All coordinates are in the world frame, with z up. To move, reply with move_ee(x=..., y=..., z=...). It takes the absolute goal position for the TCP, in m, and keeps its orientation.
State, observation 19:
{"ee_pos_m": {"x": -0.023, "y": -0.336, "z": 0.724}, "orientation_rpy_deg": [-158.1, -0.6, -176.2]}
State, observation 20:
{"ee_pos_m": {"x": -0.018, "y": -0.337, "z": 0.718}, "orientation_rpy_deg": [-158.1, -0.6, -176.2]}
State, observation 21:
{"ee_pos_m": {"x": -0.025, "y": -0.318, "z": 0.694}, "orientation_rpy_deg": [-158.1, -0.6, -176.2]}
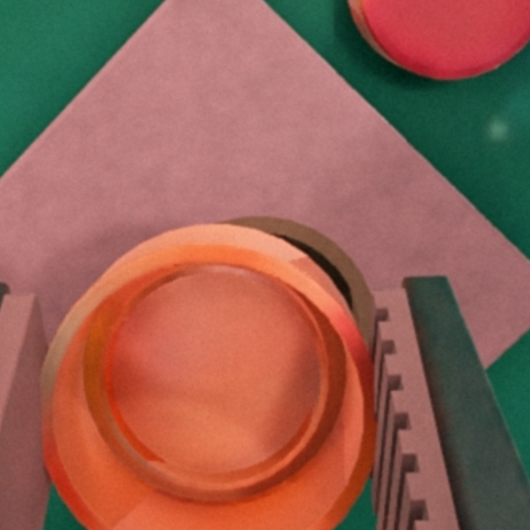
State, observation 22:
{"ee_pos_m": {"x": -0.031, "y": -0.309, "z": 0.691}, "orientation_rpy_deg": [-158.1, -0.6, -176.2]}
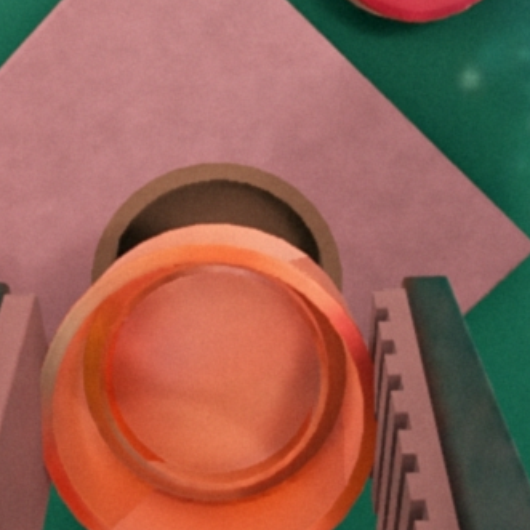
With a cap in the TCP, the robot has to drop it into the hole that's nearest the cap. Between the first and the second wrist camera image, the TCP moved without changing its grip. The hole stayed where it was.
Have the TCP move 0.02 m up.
move_ee(x=-0.031, y=-0.309, z=0.711)
